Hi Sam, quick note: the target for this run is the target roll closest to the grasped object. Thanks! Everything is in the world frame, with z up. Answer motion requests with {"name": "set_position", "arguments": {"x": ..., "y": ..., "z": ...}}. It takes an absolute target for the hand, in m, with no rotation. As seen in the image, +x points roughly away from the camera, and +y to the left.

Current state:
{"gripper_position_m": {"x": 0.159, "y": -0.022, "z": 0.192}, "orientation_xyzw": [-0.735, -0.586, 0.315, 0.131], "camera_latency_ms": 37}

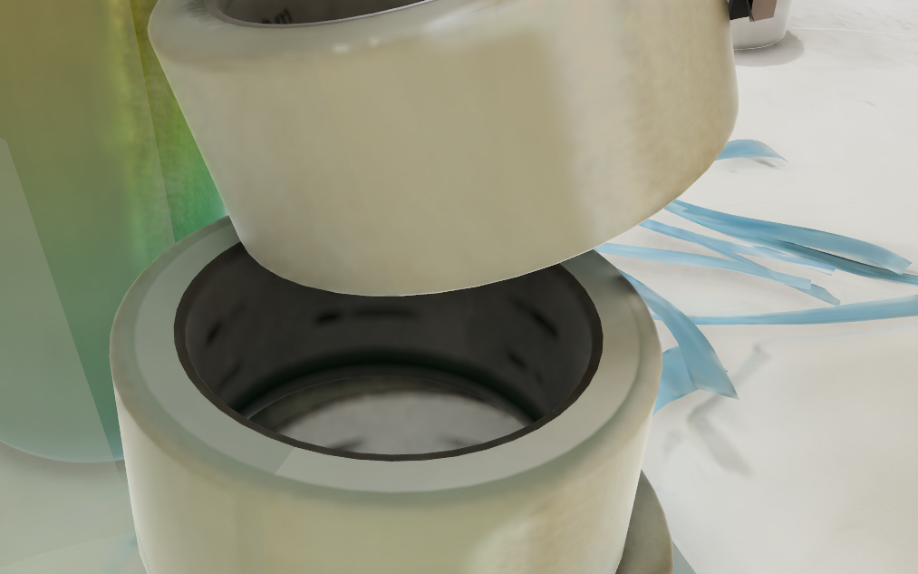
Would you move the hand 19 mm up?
{"name": "set_position", "arguments": {"x": 0.159, "y": -0.022, "z": 0.211}}
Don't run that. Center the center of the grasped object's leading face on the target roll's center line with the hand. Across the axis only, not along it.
{"name": "set_position", "arguments": {"x": 0.124, "y": -0.006, "z": 0.192}}
